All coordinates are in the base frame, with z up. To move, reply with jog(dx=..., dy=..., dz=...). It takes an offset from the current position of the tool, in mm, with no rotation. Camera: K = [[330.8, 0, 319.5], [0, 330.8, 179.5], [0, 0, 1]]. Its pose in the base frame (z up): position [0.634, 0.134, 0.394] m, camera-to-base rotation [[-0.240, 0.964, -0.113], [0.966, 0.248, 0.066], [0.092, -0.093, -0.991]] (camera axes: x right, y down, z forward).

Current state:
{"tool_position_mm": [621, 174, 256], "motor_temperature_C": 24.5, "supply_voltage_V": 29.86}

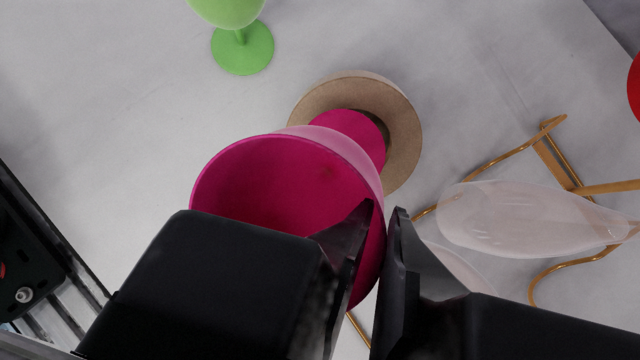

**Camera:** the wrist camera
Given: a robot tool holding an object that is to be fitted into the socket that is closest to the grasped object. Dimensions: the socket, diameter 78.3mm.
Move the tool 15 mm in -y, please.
jog(dx=0, dy=-15, dz=0)

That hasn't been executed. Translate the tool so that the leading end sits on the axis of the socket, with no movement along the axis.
jog(dx=7, dy=14, dz=-5)
